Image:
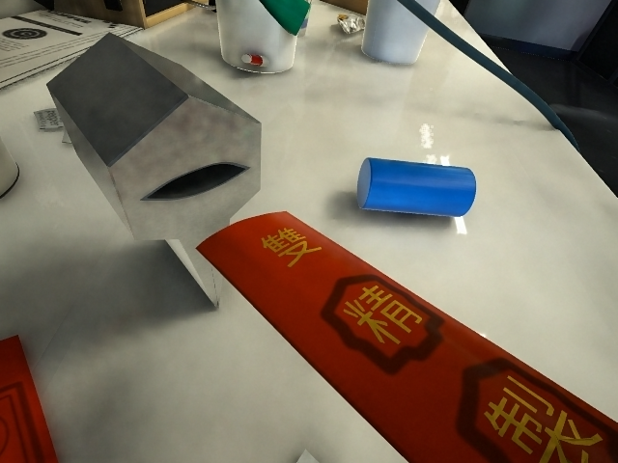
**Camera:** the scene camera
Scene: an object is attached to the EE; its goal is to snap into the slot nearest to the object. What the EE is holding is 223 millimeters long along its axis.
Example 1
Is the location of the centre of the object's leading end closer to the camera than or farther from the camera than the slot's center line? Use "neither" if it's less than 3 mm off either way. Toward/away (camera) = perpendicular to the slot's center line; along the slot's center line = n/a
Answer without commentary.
Farther
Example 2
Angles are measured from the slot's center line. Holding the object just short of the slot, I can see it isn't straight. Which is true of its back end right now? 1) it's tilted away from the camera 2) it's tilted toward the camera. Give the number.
2
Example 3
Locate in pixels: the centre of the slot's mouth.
(200, 180)
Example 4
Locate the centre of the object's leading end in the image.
(243, 226)
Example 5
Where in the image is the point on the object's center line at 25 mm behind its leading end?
(308, 277)
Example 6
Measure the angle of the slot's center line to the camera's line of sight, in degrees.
43
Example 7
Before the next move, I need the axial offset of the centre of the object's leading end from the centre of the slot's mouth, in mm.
18
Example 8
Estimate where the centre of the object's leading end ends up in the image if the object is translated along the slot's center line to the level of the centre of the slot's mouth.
(207, 189)
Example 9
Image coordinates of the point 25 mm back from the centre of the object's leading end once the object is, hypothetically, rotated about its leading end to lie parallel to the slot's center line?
(306, 291)
